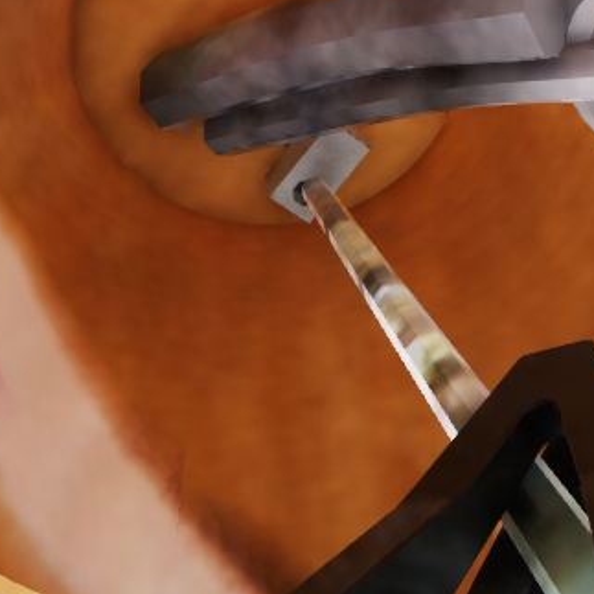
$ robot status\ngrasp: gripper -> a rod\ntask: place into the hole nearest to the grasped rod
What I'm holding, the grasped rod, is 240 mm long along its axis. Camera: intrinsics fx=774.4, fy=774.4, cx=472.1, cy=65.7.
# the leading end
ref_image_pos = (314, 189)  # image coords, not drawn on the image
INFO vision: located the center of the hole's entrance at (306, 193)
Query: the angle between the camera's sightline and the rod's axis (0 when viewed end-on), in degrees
16 degrees

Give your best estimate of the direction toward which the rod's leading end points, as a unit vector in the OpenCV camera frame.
[-0.35, -0.07, 0.94]

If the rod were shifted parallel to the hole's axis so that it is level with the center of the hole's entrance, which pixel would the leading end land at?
(313, 187)

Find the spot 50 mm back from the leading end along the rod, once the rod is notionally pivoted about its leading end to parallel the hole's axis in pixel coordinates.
(333, 240)

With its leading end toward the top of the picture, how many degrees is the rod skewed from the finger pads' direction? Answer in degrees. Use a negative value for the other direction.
-1

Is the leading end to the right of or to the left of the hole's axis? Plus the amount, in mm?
Right, 3.4 mm

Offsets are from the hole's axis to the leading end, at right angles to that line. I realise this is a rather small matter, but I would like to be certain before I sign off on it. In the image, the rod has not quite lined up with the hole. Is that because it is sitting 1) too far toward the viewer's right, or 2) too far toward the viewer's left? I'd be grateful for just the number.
1

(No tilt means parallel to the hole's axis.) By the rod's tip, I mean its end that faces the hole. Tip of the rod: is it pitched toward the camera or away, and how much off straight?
Away, 7°

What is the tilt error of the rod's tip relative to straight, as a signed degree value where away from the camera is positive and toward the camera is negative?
+7°

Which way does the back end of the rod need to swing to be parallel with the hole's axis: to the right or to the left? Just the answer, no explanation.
Left

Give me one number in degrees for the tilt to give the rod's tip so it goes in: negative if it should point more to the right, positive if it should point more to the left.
-4°
